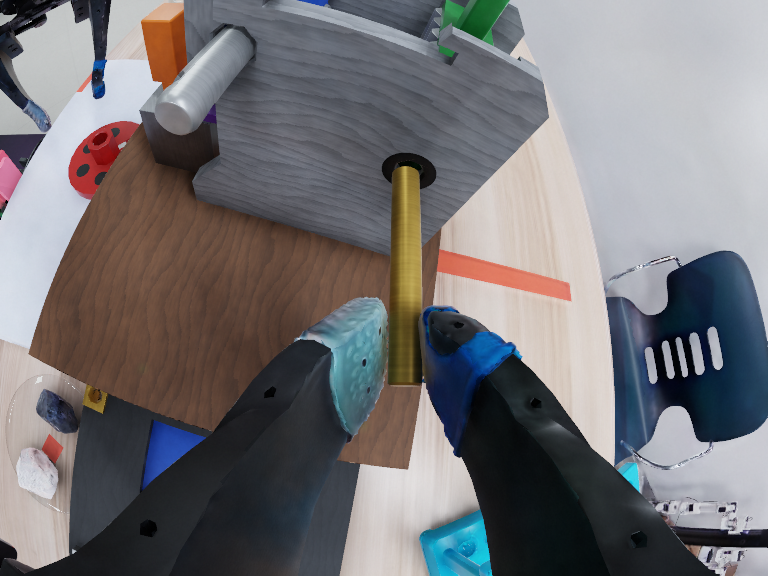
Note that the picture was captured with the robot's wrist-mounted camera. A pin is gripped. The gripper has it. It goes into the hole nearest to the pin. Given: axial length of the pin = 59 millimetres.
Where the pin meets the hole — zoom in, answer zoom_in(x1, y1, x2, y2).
zoom_in(320, 80, 540, 300)
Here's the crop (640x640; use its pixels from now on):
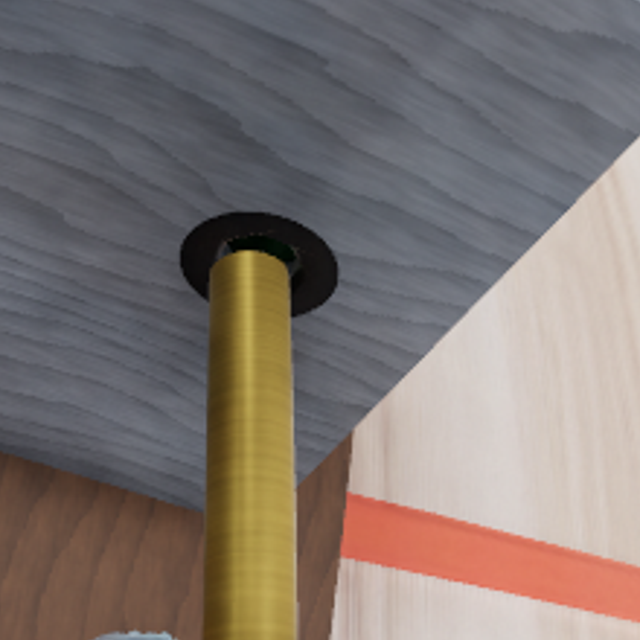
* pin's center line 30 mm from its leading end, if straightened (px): (193, 531)

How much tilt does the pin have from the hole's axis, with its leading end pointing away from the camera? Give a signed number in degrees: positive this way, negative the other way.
-2

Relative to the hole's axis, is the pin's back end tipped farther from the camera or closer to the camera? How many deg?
farther, 2°
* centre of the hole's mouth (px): (259, 267)
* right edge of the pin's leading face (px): (288, 275)
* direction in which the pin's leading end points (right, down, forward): [0.03, -0.94, 0.34]
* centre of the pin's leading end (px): (249, 272)
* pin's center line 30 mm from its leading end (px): (250, 544)

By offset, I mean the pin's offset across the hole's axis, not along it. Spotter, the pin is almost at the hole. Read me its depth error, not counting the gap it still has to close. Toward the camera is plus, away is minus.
+8.3 mm

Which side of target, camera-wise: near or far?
Near.

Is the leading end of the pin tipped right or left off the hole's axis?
left

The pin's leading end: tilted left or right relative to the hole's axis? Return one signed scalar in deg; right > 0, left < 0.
-10

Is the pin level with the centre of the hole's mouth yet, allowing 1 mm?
no
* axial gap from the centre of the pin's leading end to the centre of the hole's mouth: 8.4 mm
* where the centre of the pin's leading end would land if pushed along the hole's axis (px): (261, 215)
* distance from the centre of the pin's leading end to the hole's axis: 8.3 mm
